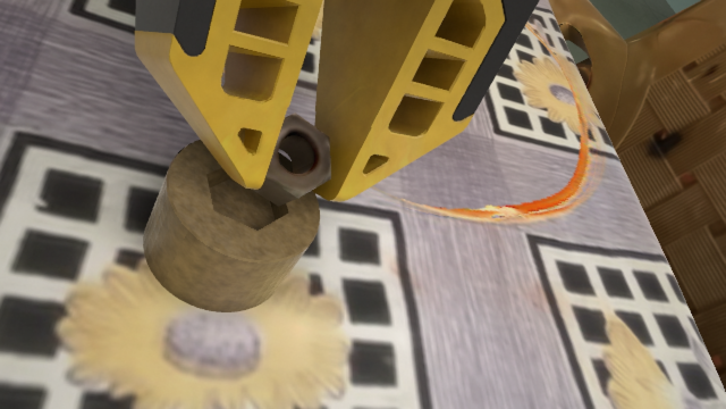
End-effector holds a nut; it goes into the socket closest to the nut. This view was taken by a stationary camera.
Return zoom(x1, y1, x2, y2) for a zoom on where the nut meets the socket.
zoom(170, 120, 350, 300)
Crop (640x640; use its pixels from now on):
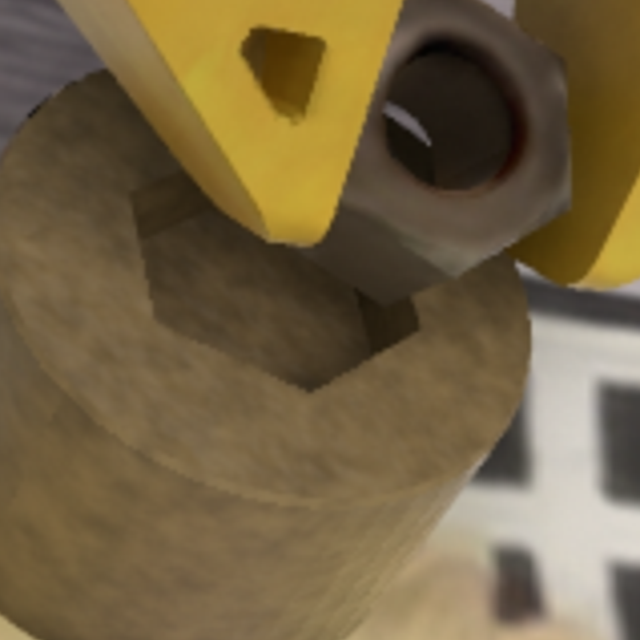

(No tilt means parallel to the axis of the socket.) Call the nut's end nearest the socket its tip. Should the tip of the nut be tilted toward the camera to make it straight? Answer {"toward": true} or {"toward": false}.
{"toward": true}

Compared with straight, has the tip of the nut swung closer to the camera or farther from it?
farther

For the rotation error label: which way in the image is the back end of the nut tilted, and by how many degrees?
Right, 14°

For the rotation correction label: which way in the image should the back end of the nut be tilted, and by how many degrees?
Left, 14°

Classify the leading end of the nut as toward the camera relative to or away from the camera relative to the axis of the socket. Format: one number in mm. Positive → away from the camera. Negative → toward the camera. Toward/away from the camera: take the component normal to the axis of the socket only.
+8.3

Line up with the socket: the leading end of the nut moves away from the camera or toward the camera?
toward

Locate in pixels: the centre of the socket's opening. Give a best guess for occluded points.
(277, 262)

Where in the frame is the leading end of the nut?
(374, 163)

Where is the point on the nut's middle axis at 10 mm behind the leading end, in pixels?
(435, 129)

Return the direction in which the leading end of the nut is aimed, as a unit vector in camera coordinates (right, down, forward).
[-0.53, 0.17, 0.83]

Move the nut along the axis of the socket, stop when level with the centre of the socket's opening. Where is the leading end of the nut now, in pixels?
(349, 208)
